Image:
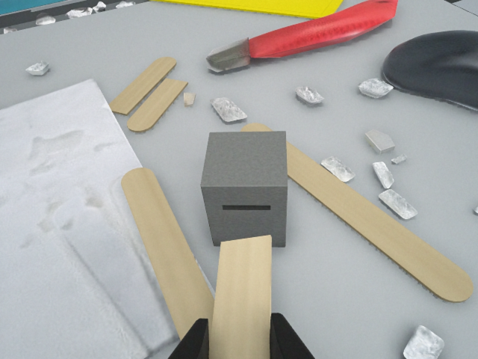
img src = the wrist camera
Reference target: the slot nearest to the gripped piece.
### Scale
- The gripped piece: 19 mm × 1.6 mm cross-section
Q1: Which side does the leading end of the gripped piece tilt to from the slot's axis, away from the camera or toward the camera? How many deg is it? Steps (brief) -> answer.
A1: Leading end at (245, 239)
30 mm back along its center line: (241, 321)
If it were straight, that would be at (241, 321)
The difference has a component of 0.9 px away from the camera
At about 1.28 px/mm, that's 0.9 / 1.28 = 0.7 mm
Its rear end leans asin(0.7 / 30) = 1° that way, so its leading end points toward the camera
Final answer: 1 degree toward
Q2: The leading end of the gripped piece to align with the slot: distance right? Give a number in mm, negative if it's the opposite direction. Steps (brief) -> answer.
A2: Leading end at (245, 239), slot at (246, 207)
Gap along the axis ≈ 23.3 mm
Pushed straight in, it lands at (248, 191)
Its miss has a component of 1.3 px right
Scale that way ≈ 2.4 px/mm
Offset = 1.3 / 2.4 = 0.5 mm
Final answer: -0.5
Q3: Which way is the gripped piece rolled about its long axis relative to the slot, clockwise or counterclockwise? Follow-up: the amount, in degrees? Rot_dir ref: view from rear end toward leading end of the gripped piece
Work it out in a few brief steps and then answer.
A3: Across its leading end, its midline runs from (221, 243) to (270, 236)
Matched to the slot, that would run from (220, 239) to (272, 239)
So it's rolled about 16° counterclockwise
Final answer: 16 degrees counterclockwise
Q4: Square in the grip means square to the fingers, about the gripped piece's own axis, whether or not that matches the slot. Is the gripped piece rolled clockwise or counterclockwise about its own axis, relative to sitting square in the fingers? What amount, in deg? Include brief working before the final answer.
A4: Across its leading end, its midline runs from (221, 243) to (270, 236)
Square in the fingers, that would run from (219, 238) to (271, 241)
So it's rolled about 20° counterclockwise
Final answer: 20 degrees counterclockwise
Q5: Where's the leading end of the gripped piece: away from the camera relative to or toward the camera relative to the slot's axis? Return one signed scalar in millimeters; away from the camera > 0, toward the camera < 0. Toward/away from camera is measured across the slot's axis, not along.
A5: -10.8
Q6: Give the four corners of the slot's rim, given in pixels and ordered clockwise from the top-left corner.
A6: (221, 205), (270, 205), (270, 210), (222, 210)
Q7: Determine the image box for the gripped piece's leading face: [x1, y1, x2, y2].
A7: [220, 234, 271, 244]
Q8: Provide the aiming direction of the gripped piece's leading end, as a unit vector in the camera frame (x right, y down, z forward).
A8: [0.06, -0.75, 0.66]
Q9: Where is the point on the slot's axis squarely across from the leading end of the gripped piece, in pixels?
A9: (243, 255)
